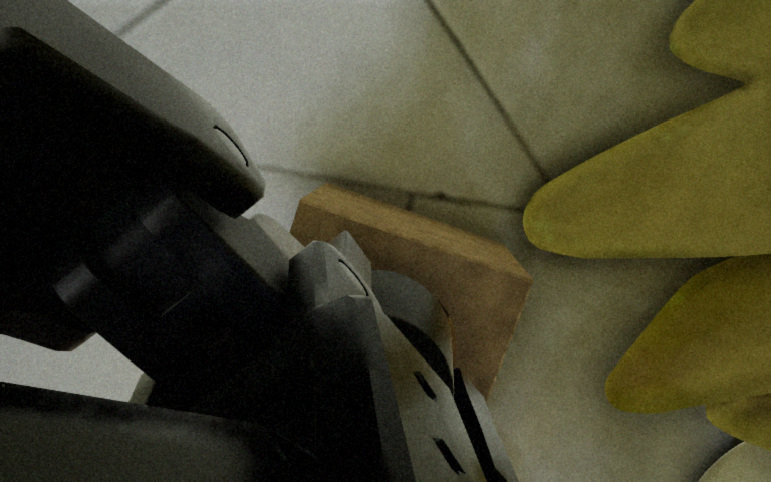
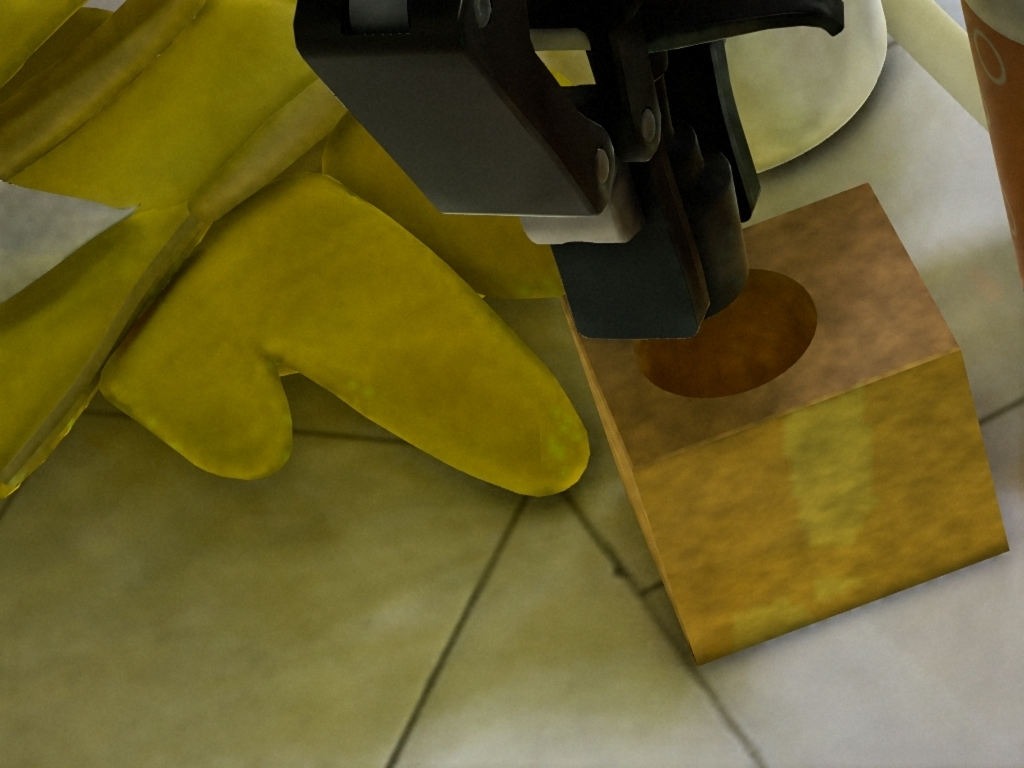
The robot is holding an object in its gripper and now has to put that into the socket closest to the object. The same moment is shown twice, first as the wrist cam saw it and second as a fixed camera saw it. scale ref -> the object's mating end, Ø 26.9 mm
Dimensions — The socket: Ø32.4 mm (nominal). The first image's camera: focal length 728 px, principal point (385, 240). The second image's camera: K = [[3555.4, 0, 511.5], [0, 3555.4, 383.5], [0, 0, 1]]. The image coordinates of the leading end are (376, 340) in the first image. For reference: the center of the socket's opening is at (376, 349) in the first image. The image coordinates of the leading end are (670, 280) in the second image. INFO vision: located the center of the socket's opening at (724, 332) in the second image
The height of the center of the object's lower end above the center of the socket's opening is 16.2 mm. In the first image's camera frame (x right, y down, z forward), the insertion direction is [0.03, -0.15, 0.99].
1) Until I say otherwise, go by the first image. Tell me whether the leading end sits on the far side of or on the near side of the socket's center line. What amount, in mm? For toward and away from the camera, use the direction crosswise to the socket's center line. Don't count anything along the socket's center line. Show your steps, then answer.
The first image: leading end at (376, 340), socket at (376, 349)
The second image: leading end at (670, 280), socket at (724, 332)
Let g be the gap along the axis, d the offset away from the first image's camera, and s the offset to the right in the first image
s ≈ -0.3 mm
In the first image it looks -1.5 mm out along the axis: 0.29 g + 0.96 d = -1.5
In the second image it looks 10.9 mm out along the axis: 0.76 g + 0.18 d + 0.63 s = 10.9
Solving: g = 16.1 mm, d = -6.4 mm
=> near side, 6.4 mm

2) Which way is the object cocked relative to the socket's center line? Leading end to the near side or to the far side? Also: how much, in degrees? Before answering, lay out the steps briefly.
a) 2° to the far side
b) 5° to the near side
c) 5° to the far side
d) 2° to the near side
If it were straight, the object would be seen about 16° from end-on
It's seen about 21° from end-on
Its back end leans 21 - 16 = 5° to the far side, so its leading end points to the near side
=> b

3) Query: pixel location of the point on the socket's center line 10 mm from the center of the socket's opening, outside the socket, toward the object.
(374, 364)

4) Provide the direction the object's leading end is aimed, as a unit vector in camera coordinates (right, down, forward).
[0.05, -0.23, 0.97]

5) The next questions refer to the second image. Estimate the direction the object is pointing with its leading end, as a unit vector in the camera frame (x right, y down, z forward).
[0.18, 0.75, 0.63]

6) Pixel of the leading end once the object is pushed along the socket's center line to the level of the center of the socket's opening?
(692, 350)

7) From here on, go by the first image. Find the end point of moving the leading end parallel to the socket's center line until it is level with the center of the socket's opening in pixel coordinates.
(379, 317)

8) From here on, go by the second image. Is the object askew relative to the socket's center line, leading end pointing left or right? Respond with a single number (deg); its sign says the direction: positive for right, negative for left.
-5

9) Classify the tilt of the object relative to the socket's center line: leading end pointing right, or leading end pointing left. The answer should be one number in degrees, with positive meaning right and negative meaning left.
-5
